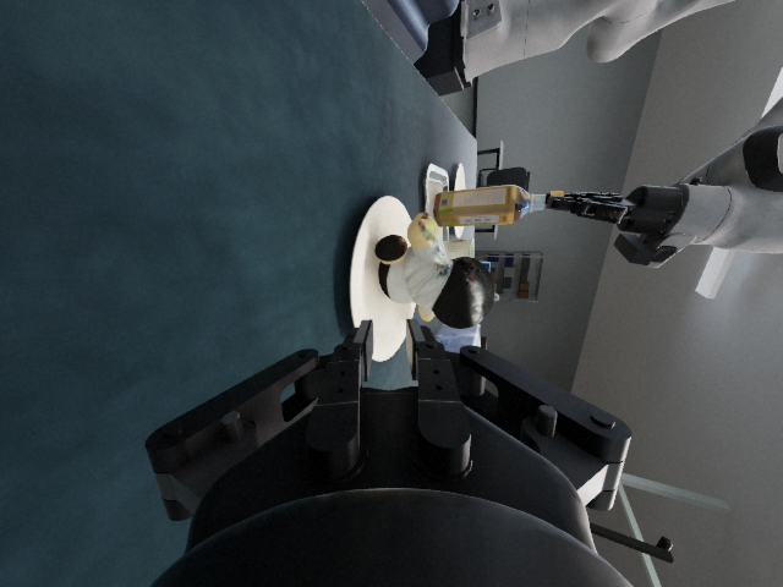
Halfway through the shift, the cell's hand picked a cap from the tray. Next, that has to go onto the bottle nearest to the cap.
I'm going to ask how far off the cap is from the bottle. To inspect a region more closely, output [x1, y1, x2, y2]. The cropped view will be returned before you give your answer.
[480, 130, 610, 260]
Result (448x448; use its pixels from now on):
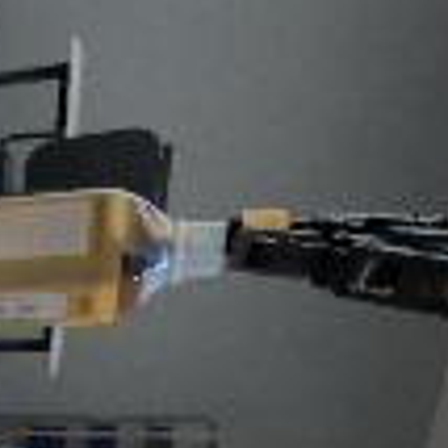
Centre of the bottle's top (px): [220, 248]
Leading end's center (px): [235, 242]
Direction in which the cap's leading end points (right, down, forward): [-0.91, -0.16, 0.37]
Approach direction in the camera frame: [-0.91, -0.08, 0.41]
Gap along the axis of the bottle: 7.7 mm
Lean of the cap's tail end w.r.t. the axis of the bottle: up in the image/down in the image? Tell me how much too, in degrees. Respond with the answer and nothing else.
Down, 5°
